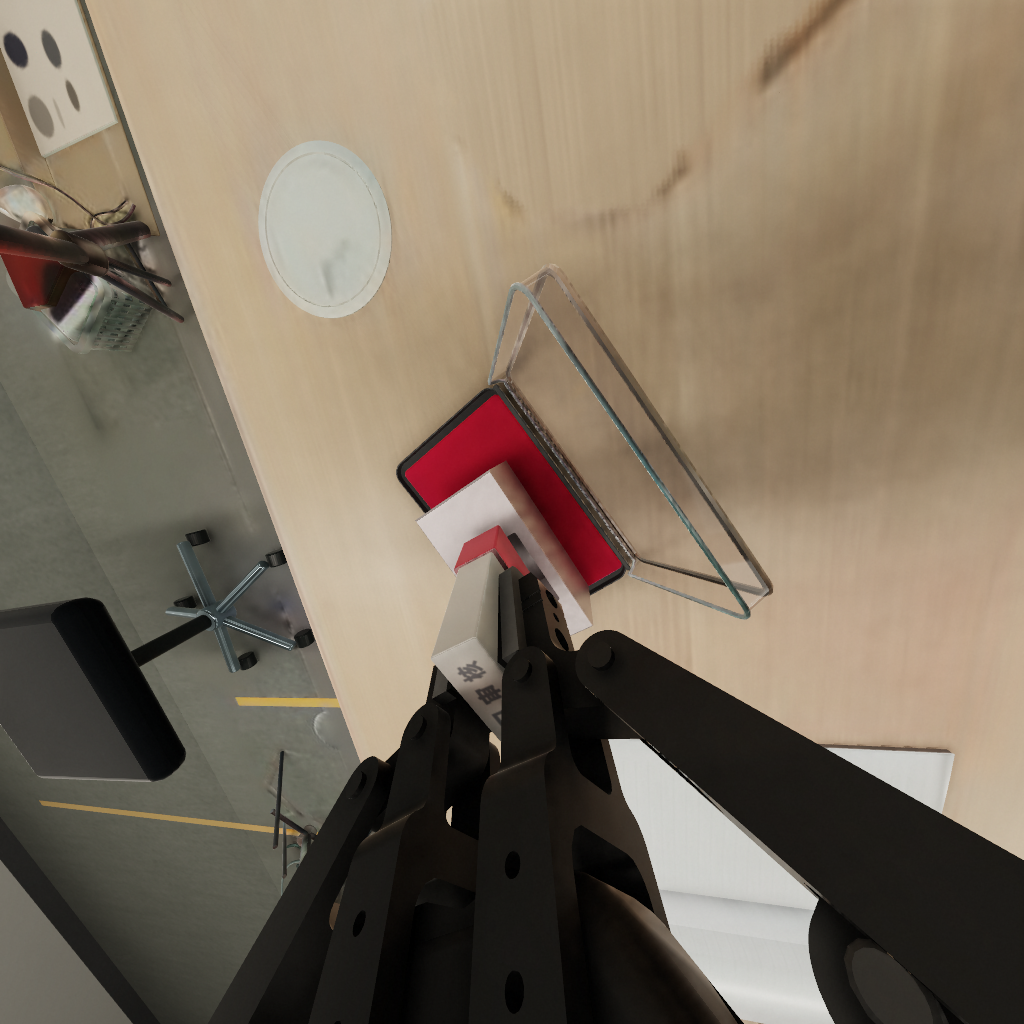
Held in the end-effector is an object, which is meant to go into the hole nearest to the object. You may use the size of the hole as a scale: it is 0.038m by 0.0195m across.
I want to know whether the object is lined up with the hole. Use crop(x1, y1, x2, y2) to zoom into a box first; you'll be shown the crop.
crop(310, 450, 630, 770)
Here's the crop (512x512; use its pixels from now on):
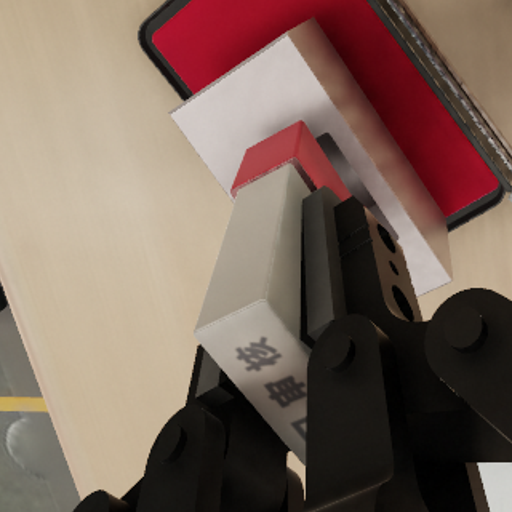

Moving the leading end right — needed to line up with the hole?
Yes

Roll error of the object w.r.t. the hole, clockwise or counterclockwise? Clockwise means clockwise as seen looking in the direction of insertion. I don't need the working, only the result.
Clockwise

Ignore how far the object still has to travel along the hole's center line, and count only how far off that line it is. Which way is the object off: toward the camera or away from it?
Toward the camera, 3.4 mm.

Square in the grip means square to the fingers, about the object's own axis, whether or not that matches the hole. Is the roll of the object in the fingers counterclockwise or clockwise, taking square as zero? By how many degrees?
Clockwise, 7°

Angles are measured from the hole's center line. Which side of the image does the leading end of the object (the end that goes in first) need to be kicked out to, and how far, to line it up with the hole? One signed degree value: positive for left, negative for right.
-9°

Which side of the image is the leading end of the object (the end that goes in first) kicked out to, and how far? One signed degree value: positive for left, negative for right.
9°
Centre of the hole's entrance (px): (336, 201)
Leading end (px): (308, 187)
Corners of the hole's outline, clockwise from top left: (272, 163), (327, 131), (400, 239), (344, 266)
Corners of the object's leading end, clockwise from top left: (244, 149), (302, 118), (369, 222), (314, 249)
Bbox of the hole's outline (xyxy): [272, 131, 400, 266]
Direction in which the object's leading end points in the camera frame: [0.03, -0.34, 0.94]
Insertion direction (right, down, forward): [0.17, -0.26, 0.95]
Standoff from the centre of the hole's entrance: 4.9 mm
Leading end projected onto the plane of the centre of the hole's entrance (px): (311, 179)
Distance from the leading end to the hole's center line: 9.5 mm
